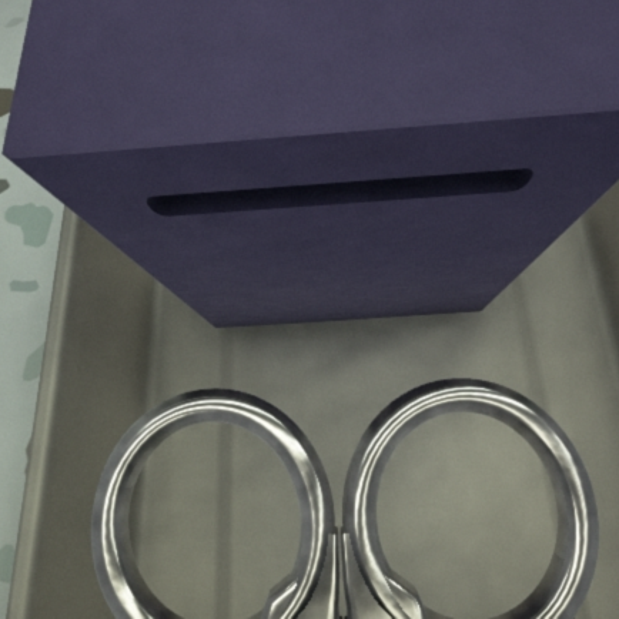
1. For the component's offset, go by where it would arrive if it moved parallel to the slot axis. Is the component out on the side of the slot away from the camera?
No

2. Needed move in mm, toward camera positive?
-8.0 mm

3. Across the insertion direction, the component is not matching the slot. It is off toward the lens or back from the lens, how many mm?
Toward the lens, 8.0 mm.

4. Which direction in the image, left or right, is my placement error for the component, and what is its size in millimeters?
Left, 2.0 mm

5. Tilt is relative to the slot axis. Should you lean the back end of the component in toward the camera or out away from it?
toward
